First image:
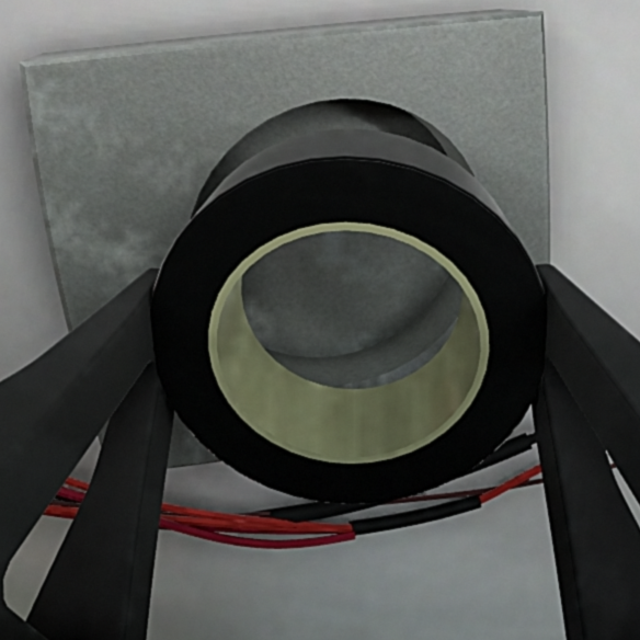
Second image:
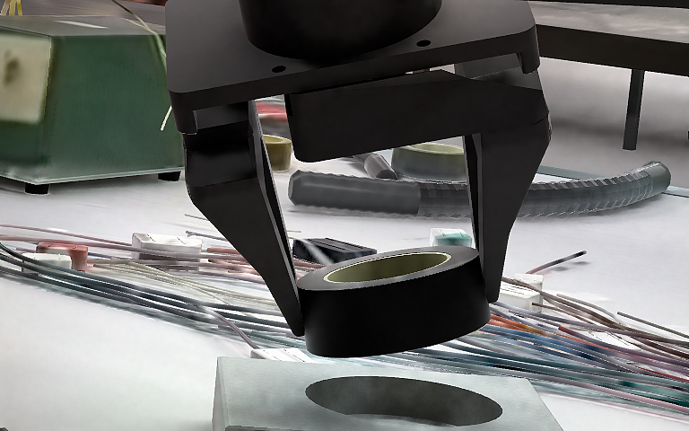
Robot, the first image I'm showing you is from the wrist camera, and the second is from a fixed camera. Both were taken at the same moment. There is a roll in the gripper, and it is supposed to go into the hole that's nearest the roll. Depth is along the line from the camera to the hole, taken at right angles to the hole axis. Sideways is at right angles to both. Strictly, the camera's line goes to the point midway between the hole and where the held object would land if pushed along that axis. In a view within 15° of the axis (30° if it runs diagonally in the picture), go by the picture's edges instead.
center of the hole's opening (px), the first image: [343, 252]
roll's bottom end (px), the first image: [351, 295]
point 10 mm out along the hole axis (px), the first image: [356, 270]
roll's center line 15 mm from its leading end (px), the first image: [349, 335]
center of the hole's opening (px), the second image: [403, 400]
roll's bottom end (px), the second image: [398, 333]
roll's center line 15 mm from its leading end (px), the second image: [390, 286]
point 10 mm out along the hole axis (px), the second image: [407, 368]
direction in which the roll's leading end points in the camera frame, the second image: [0.17, 0.97, 0.14]
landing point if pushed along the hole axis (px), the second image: [392, 399]
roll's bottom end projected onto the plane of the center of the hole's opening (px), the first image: [325, 253]
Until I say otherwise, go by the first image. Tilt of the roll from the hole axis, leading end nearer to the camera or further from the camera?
further
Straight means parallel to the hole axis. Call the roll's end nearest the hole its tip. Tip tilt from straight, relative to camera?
8° away from the camera.
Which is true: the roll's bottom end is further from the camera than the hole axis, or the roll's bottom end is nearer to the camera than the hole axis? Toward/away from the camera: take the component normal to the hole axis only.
nearer
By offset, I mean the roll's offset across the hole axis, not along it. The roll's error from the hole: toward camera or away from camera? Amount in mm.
Toward camera, 1.9 mm.
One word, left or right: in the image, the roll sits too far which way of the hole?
left
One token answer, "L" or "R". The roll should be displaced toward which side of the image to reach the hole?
R
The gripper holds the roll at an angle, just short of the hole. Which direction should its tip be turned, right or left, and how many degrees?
Left, 13 degrees
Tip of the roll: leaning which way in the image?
Right
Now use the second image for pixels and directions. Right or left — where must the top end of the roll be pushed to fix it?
It must be pushed to the right.
